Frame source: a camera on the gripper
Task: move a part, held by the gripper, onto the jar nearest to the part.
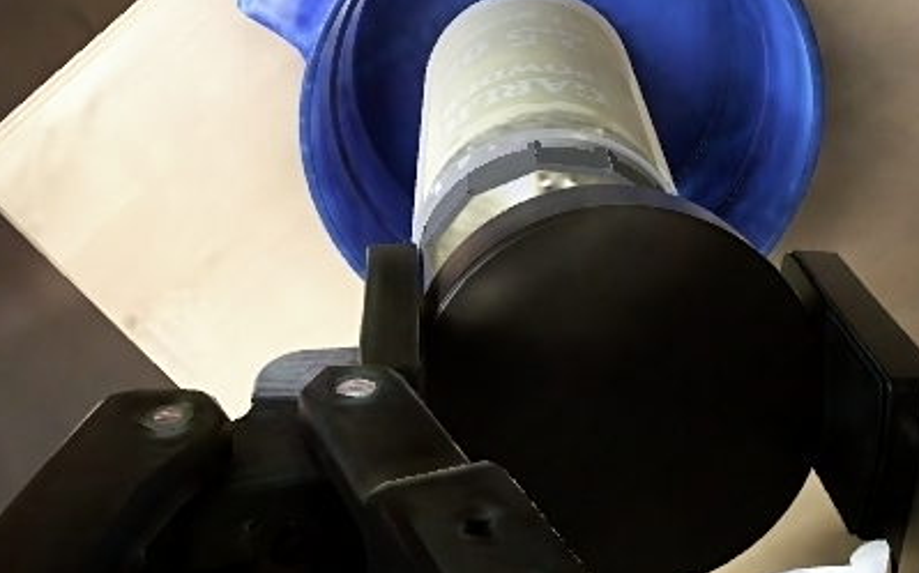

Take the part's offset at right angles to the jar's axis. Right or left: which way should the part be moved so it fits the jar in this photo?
left

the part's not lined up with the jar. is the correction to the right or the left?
to the left

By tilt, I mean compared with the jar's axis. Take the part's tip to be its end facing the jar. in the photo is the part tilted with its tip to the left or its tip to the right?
left

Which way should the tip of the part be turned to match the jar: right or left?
Right

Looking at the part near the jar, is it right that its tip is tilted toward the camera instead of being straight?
No

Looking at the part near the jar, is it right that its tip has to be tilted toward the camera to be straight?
Yes

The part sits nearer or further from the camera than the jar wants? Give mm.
Nearer, 7.9 mm.

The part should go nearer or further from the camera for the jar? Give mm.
Further, 7.9 mm.

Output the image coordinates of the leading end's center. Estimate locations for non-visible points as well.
(601, 371)

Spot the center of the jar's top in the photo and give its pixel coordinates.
(555, 290)

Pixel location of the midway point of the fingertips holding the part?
(587, 304)

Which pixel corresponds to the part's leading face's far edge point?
(638, 545)

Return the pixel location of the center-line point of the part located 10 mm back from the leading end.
(615, 397)

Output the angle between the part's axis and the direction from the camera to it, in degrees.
22.0°

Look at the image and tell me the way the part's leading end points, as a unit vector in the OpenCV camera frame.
[0.00, -0.22, 0.97]

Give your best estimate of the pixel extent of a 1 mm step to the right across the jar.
6.1

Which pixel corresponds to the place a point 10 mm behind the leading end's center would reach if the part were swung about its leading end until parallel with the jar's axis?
(610, 412)

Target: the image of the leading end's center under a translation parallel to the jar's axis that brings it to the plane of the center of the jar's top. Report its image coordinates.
(573, 243)
